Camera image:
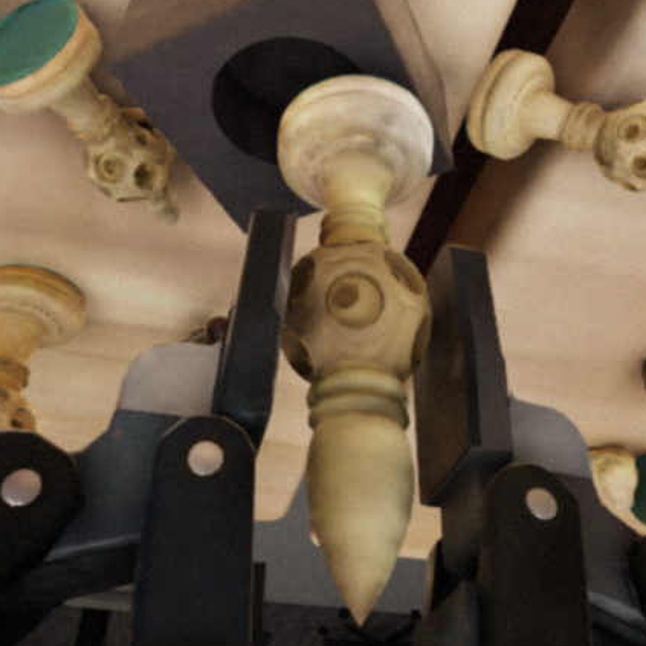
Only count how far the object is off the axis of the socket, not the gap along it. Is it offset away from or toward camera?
Away

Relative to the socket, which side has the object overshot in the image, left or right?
Right

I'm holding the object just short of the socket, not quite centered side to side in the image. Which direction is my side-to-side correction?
Leftward.
